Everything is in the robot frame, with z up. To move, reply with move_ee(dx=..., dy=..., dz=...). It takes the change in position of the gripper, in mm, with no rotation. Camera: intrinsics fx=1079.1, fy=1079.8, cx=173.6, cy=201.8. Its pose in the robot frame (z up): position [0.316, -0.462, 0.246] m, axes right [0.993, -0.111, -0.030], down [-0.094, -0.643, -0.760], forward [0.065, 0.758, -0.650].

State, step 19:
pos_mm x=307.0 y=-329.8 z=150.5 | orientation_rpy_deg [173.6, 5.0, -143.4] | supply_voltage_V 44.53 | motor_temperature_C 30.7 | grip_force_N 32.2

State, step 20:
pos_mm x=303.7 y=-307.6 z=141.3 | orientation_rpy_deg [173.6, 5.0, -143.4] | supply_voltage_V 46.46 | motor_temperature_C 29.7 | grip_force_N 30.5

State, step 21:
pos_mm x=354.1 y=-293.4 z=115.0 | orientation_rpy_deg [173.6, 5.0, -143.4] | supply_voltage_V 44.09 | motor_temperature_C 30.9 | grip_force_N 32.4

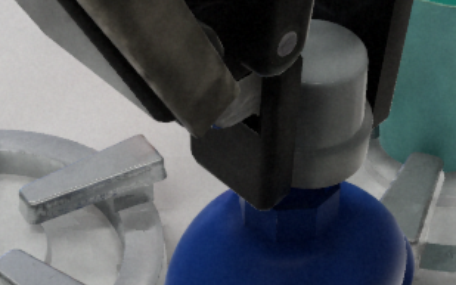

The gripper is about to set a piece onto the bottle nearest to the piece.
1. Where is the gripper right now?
x=354.1 y=-293.4 z=115.0
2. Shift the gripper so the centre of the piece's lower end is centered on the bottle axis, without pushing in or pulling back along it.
move_ee(dx=-3.6, dy=-5.5, dz=0.0)
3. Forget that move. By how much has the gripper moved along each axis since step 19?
x=47.1 y=36.4 z=-35.5
